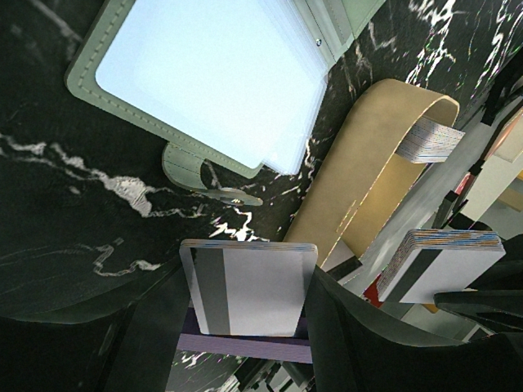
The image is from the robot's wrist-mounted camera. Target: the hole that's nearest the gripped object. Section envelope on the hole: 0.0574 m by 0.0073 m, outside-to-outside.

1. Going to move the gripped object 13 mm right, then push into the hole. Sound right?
No. Swing the gripped object's rear end 6 degrees left and 4 degrees towards the camera, pivoting on its leading end. Twist it 5 degrees clockwise, as seen from its rear end. Then make that move, and guide it straight in.
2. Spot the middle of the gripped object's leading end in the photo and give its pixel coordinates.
[247, 331]
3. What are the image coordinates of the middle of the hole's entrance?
[269, 329]
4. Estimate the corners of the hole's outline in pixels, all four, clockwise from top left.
[223, 318], [317, 327], [317, 340], [221, 331]
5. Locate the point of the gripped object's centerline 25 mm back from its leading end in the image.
[248, 313]
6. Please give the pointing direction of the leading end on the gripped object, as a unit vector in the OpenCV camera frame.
[-0.04, 0.72, 0.69]
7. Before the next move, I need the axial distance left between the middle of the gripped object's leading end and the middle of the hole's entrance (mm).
3
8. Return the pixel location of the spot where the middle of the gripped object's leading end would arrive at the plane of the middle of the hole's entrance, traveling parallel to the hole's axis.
[248, 333]
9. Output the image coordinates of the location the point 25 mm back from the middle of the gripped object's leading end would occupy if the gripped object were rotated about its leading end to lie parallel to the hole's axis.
[244, 317]
